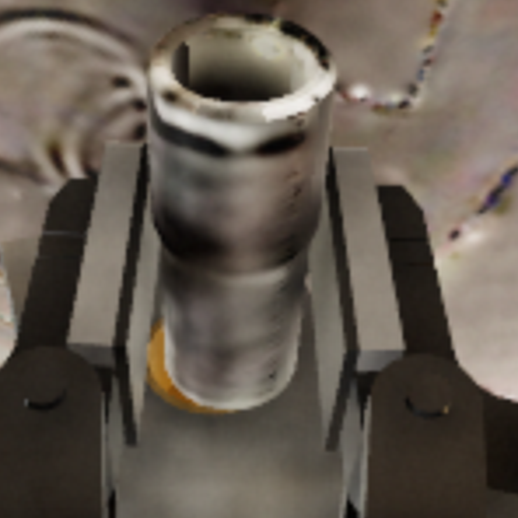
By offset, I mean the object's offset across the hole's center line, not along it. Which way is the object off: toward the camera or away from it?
Toward the camera, 5.1 mm.
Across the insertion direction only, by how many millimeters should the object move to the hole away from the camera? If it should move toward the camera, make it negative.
+5.1 mm
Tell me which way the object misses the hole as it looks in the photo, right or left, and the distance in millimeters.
Right, 2.7 millimeters
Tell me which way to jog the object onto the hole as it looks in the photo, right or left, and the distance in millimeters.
Left, 2.7 millimeters
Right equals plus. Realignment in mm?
-2.7 mm
